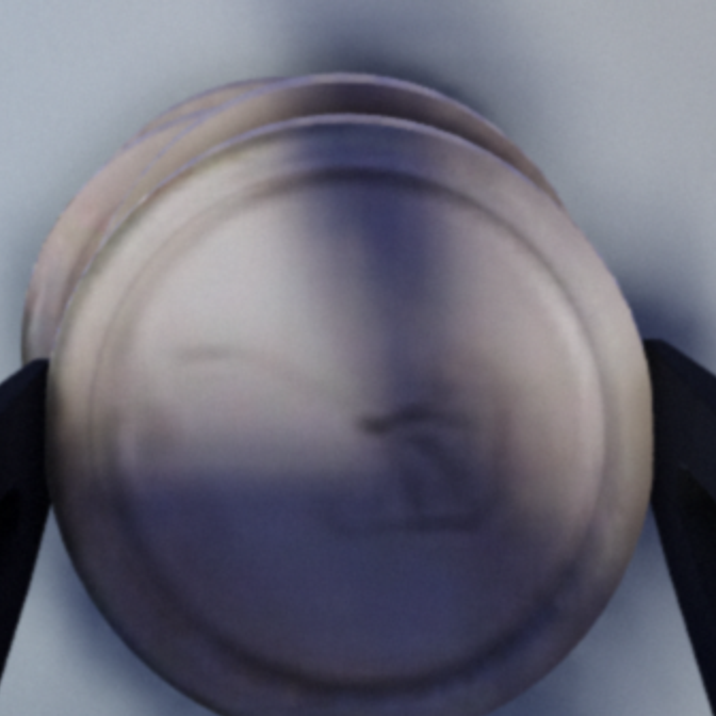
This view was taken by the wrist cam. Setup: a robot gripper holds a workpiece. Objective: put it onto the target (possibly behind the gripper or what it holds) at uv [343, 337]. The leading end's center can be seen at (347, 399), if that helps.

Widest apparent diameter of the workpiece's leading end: 581 px
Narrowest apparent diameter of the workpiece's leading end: 565 px
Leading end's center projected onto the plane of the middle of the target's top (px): (344, 360)
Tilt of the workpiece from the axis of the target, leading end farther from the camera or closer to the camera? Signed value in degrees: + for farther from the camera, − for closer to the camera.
5
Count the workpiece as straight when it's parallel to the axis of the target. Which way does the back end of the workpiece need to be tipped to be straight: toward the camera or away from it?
The back end needs to be tipped away from the camera.
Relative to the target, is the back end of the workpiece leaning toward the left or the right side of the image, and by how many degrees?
Toward the left side, 3 degrees
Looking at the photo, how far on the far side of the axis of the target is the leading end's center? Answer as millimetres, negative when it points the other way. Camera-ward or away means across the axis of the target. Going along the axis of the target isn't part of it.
3.5
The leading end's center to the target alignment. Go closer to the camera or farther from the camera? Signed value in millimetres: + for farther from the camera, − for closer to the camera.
-3.5
